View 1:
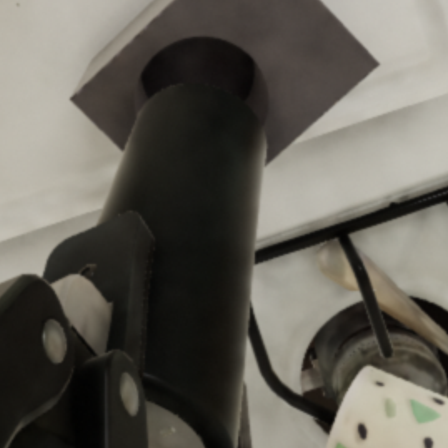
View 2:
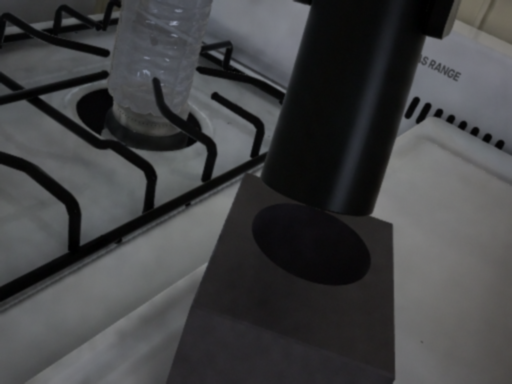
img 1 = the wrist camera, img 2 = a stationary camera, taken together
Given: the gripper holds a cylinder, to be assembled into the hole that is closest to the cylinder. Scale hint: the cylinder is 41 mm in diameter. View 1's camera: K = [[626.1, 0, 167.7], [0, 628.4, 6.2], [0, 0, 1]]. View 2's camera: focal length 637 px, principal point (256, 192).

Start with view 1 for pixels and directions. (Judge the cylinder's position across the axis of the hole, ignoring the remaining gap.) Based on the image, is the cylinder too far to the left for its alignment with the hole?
Yes
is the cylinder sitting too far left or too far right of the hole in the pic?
too far left
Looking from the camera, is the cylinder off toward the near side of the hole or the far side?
Far side
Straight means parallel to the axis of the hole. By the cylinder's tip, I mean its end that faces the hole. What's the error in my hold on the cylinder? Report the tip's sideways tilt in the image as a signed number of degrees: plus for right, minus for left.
12°
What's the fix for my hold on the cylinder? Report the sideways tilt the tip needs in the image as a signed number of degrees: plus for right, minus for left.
-12°
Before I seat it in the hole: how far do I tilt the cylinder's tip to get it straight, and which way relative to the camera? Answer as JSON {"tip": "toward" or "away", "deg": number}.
{"tip": "away", "deg": 14}
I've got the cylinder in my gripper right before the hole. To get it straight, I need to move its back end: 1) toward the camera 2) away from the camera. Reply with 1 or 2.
1
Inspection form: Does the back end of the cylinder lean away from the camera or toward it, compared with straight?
The back end leans 14° away from the camera.
